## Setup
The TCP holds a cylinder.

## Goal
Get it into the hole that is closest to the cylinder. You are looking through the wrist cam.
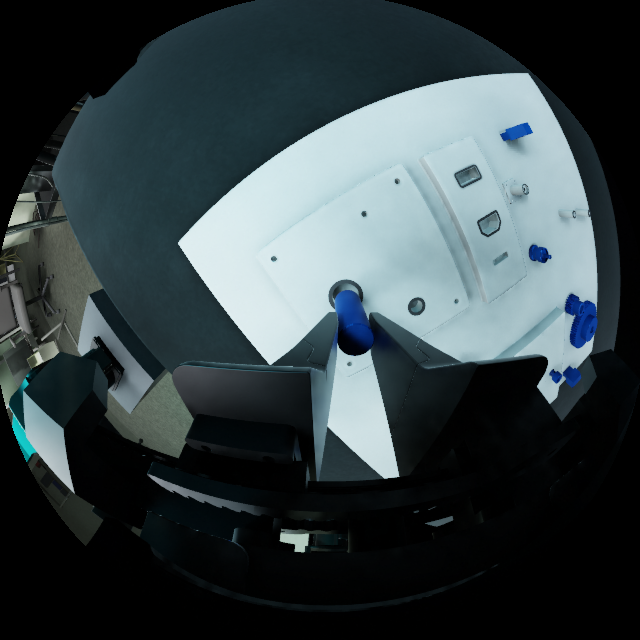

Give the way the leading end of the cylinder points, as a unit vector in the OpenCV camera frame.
[0.04, -0.41, 0.91]
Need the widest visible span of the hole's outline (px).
27 px
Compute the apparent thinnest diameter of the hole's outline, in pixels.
26 px
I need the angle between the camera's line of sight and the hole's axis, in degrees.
17°
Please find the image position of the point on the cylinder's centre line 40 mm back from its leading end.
(354, 331)
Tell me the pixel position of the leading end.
(347, 302)
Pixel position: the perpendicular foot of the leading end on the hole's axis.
(346, 298)
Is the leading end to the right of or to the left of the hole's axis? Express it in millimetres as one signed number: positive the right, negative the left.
0.2
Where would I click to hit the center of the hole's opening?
(345, 296)
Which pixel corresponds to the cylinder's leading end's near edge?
(344, 289)
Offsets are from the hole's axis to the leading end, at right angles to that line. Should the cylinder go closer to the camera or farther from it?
Closer
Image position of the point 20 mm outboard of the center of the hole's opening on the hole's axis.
(348, 306)
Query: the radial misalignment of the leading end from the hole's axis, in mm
2.7 mm
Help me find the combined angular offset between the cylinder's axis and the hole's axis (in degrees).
2°
